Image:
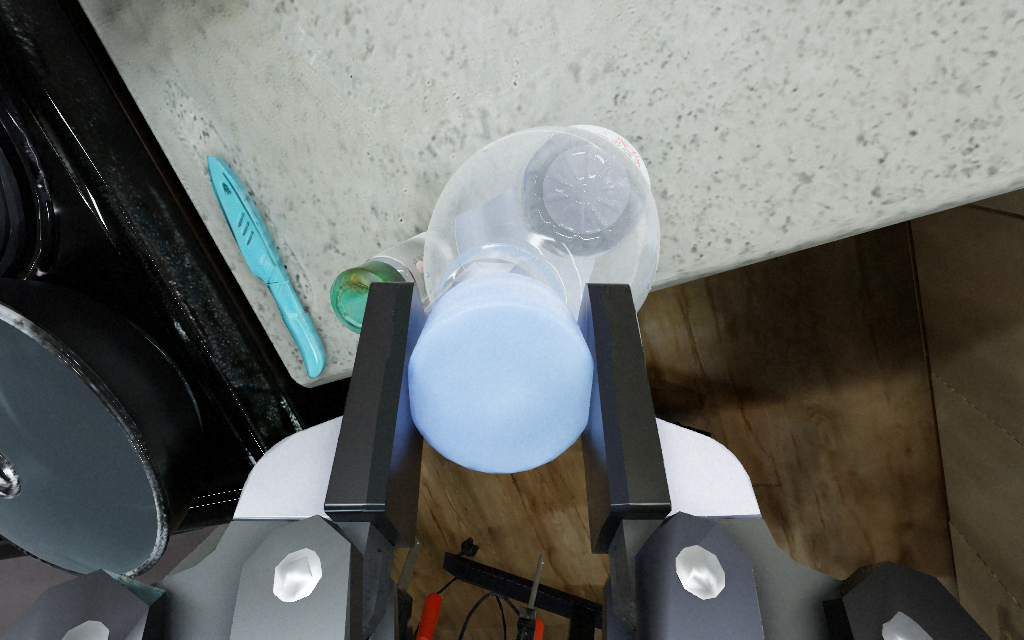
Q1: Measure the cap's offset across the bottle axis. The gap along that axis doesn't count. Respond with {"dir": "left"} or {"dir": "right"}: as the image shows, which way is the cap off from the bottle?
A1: {"dir": "right"}
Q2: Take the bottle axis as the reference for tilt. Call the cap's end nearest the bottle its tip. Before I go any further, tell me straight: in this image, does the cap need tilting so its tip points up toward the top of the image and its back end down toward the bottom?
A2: Yes
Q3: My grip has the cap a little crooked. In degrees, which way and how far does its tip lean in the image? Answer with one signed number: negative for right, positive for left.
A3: 14°
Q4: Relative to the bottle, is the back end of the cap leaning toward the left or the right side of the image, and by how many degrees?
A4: Toward the right side, 14 degrees
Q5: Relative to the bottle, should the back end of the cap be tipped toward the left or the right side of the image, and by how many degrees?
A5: Toward the left side, 14 degrees
